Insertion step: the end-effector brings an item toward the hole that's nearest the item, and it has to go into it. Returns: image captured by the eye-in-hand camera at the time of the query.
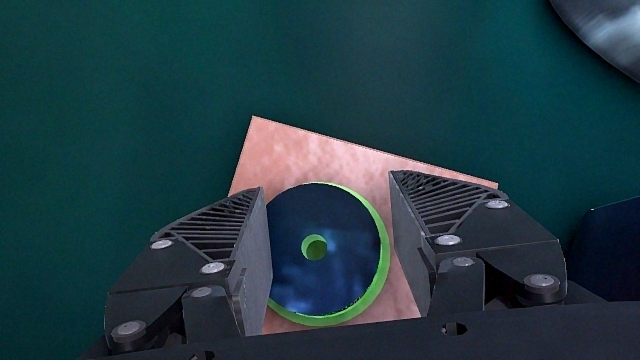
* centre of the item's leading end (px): [318, 252]
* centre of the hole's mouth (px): [319, 252]
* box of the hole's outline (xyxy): [256, 190, 382, 317]
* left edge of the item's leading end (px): [257, 252]
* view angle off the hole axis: 4°
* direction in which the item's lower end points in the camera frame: [0.08, 0.23, 0.97]
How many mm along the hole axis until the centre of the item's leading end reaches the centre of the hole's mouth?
Can't tell exactly when looking along the axis: probably 2 to 22 mm. A side view would help.
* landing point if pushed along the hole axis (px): [317, 252]
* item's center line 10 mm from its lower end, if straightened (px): [319, 250]
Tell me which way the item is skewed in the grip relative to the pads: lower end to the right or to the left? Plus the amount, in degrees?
right, 2°
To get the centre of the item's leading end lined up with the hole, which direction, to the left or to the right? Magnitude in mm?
right, 0.6 mm
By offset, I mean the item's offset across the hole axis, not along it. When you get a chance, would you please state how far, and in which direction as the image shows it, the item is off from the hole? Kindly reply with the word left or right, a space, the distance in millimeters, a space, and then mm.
left 0.6 mm
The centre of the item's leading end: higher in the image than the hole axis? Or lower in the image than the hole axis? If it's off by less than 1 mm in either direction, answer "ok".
ok
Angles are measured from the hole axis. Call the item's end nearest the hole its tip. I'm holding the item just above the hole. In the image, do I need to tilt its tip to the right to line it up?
No
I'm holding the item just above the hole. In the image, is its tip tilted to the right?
Yes
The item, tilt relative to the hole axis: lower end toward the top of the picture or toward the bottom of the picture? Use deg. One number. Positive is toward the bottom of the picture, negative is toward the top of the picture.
3
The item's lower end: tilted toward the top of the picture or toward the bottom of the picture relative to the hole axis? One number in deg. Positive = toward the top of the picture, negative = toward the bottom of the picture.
-3
